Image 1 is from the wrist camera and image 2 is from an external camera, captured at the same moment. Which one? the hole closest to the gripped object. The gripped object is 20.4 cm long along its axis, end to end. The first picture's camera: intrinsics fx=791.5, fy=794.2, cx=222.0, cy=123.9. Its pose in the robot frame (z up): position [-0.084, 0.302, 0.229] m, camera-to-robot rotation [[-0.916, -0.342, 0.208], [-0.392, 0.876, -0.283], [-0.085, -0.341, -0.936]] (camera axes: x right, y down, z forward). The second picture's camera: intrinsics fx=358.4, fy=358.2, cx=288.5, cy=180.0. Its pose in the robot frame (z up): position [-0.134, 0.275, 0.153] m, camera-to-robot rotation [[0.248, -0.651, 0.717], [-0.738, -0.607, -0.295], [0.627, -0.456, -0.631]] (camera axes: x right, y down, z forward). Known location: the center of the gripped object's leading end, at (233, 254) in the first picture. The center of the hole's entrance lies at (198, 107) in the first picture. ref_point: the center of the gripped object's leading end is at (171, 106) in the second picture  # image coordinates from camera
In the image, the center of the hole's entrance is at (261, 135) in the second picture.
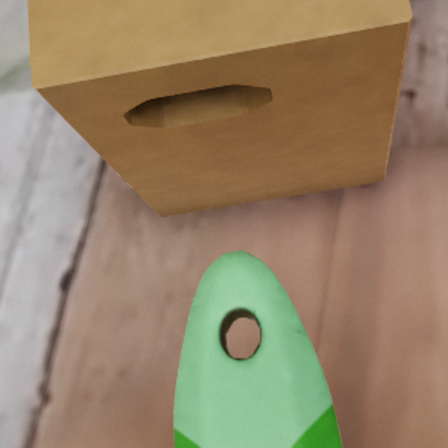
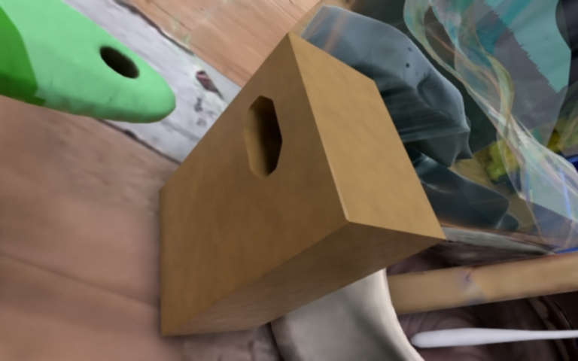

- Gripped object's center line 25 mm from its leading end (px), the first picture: (251, 396)
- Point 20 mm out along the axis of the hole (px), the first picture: (210, 204)
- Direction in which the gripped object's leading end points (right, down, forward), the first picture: [-0.11, -0.87, 0.49]
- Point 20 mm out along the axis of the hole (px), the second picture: (203, 116)
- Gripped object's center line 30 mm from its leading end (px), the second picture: (33, 43)
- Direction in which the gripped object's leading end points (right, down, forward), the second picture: [0.66, 0.26, 0.71]
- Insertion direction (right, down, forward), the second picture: [0.76, 0.19, 0.62]
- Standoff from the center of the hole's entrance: 31 mm
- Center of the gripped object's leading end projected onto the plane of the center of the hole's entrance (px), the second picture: (268, 138)
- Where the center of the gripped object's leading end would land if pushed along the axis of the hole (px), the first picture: (213, 99)
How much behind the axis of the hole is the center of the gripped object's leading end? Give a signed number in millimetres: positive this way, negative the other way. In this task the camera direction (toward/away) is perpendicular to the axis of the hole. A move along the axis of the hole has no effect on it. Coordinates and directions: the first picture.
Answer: -3
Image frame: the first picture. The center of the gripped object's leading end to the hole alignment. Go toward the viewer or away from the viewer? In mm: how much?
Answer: Away, 3 mm
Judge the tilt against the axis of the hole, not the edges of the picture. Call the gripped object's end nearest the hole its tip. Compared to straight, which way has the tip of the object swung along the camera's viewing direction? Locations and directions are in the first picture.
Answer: Away from the camera
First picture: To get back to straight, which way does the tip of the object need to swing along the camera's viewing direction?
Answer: Toward the camera
